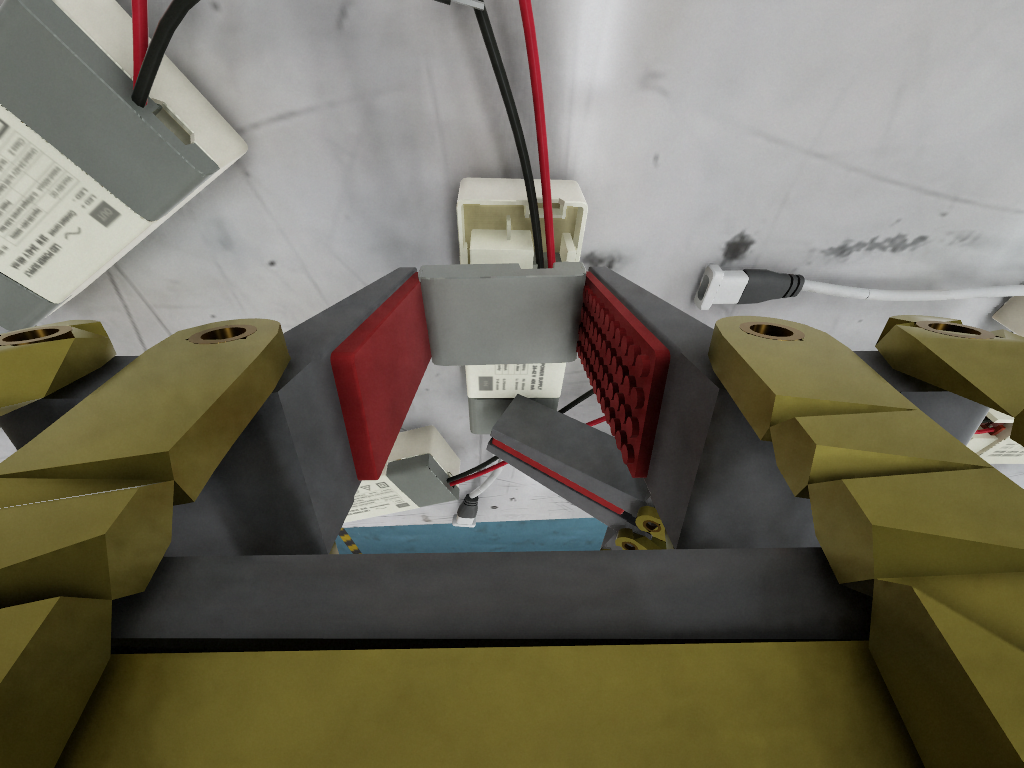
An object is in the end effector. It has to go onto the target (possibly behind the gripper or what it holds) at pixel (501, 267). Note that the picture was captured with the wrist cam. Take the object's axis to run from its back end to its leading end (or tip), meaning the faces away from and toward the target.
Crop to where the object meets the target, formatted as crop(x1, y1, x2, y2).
crop(360, 190, 580, 410)
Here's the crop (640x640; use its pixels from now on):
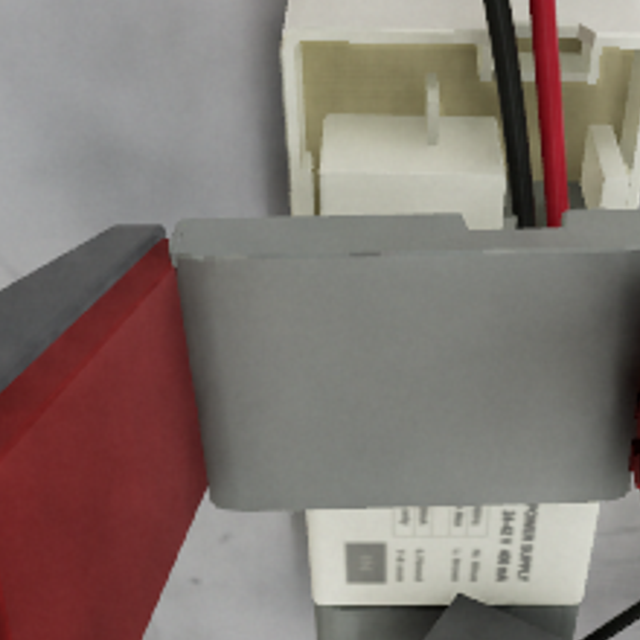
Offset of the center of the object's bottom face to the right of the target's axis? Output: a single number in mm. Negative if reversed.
0
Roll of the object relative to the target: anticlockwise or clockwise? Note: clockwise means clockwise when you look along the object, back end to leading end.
anticlockwise
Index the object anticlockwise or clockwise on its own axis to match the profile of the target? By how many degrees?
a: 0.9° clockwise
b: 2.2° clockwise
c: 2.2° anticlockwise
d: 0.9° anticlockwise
b
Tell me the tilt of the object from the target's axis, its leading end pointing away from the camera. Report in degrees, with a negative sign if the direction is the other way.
+7.4
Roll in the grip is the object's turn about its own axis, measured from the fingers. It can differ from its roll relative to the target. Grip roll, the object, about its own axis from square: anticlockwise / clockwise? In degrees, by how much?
0.6° anticlockwise
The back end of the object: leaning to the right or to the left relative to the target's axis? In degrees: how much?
0.1° right
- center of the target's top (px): (412, 226)
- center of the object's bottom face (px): (415, 315)
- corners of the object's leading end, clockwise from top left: (219, 211), (604, 203), (588, 408), (247, 416)
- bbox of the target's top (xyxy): [317, 169, 508, 279]
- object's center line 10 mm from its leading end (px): (417, 364)
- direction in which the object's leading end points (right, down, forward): [-0.03, -0.62, 0.79]
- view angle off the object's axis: 25.7°
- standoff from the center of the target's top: 18 mm
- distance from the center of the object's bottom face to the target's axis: 0 mm
